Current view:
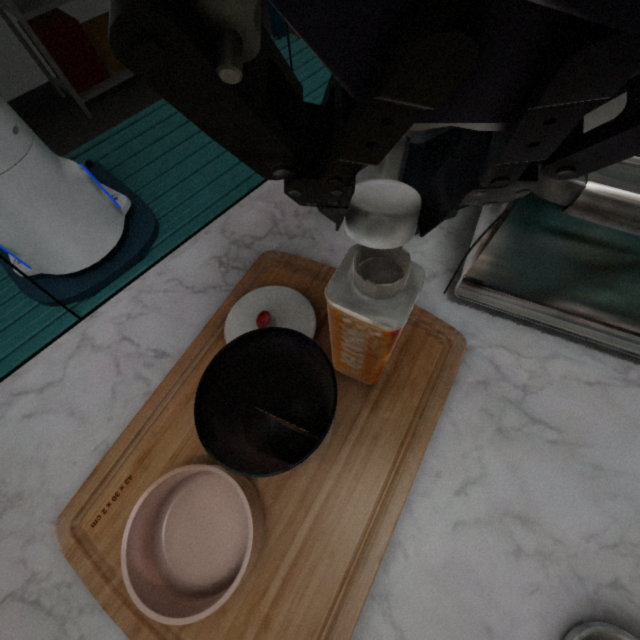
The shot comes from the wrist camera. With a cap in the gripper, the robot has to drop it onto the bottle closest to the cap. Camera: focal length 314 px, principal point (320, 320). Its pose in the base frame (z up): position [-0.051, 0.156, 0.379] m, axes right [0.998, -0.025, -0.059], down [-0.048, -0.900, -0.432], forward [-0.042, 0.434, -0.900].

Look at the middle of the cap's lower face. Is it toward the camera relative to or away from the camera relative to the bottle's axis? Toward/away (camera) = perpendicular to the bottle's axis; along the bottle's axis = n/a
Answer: Away
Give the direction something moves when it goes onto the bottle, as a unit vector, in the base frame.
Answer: [0.00, 0.00, -1.00]
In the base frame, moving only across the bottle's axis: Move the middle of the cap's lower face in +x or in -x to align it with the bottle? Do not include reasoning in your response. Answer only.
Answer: +x
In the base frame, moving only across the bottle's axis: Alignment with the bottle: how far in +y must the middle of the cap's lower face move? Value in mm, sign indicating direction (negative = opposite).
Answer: -11.3
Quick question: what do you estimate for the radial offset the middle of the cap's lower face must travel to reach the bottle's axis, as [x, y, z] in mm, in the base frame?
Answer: [2.7, -11.3, 0.0]
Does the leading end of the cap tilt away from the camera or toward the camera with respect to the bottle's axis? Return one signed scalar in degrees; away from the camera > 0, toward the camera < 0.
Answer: -14
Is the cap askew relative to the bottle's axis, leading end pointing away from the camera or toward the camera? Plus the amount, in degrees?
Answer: Toward, 14 degrees
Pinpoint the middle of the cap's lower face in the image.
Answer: (379, 228)
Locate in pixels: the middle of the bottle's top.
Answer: (382, 261)
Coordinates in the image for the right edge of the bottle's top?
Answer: (411, 266)
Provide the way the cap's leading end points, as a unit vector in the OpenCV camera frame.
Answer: [0.00, 0.64, 0.77]
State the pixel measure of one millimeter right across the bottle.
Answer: 1.6
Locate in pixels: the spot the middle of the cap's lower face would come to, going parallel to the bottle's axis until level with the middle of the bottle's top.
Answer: (376, 247)
